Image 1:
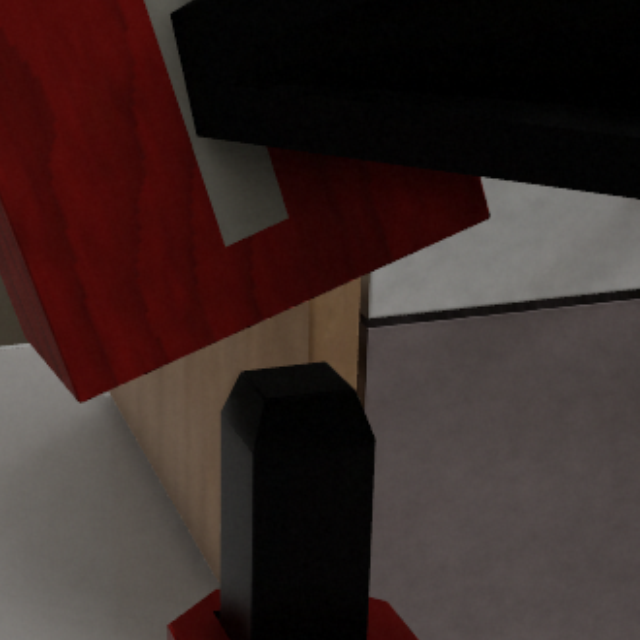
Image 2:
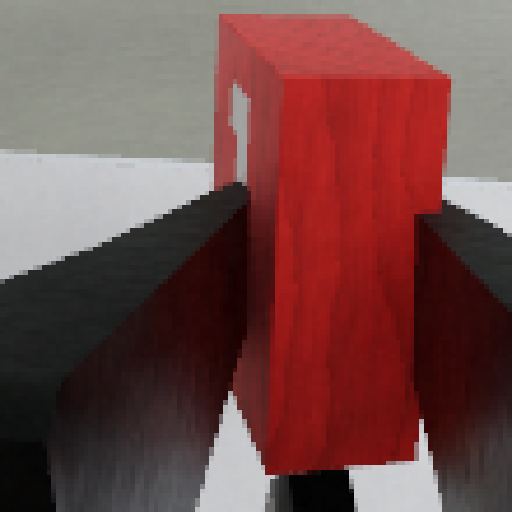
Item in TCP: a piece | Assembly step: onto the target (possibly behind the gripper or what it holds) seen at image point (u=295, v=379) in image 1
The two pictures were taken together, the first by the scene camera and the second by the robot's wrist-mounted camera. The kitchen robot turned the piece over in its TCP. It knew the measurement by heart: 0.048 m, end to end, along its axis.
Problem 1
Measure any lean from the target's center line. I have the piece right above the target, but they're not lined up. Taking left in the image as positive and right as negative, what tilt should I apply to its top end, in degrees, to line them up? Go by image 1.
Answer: -16°
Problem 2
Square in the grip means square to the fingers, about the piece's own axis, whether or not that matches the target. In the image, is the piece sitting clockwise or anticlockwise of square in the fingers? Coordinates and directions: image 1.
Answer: anticlockwise
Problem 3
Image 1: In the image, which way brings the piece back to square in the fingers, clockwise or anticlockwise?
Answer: clockwise
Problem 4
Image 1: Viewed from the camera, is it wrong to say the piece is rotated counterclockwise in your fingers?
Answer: No
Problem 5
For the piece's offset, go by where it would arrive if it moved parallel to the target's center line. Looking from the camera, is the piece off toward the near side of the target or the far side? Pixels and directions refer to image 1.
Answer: Near side
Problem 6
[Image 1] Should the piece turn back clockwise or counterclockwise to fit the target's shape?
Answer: clockwise
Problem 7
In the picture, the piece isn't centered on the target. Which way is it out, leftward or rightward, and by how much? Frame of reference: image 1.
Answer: Leftward, 5 mm
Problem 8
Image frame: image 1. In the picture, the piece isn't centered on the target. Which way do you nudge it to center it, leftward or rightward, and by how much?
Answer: Rightward, 5 mm
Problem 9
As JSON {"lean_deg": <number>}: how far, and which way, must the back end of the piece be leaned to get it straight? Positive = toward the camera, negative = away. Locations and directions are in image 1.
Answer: {"lean_deg": -8}
